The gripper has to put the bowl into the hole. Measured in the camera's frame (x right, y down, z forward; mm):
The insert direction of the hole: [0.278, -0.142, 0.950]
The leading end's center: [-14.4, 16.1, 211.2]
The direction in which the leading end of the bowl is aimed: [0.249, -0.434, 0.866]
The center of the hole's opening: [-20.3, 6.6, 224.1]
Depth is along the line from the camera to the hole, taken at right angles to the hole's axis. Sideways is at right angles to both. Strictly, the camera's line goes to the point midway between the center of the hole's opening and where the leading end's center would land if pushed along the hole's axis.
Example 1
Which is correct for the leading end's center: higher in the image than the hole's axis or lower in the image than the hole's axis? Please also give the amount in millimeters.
Lower, 11.2 mm

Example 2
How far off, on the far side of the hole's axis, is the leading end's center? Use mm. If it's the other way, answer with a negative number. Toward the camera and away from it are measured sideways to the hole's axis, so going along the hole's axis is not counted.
-4.7

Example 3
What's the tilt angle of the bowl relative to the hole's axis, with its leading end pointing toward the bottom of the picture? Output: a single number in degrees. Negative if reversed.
-15.7
